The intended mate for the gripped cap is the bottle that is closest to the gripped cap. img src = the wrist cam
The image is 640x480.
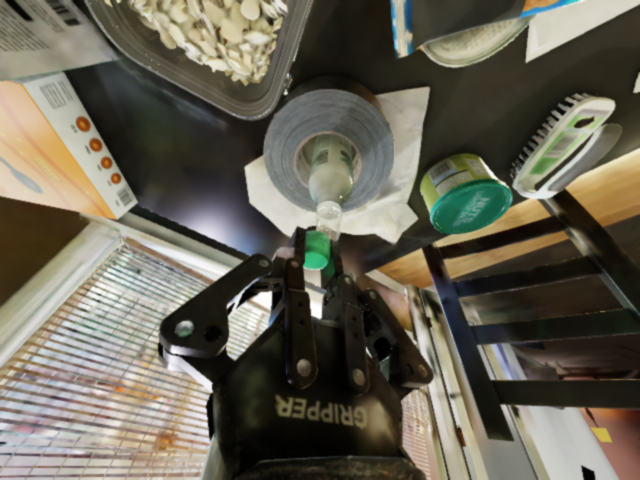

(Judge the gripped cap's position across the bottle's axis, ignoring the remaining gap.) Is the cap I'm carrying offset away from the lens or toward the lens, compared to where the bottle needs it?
It's offset away from the lens.
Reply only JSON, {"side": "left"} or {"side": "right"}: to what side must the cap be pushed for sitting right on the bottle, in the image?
{"side": "right"}
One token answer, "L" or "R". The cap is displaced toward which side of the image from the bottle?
L
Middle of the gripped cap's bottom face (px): (314, 240)
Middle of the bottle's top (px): (327, 235)
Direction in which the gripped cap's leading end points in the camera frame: [0.07, -0.77, 0.64]
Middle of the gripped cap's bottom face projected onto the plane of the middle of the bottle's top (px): (315, 236)
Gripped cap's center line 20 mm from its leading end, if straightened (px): (312, 260)
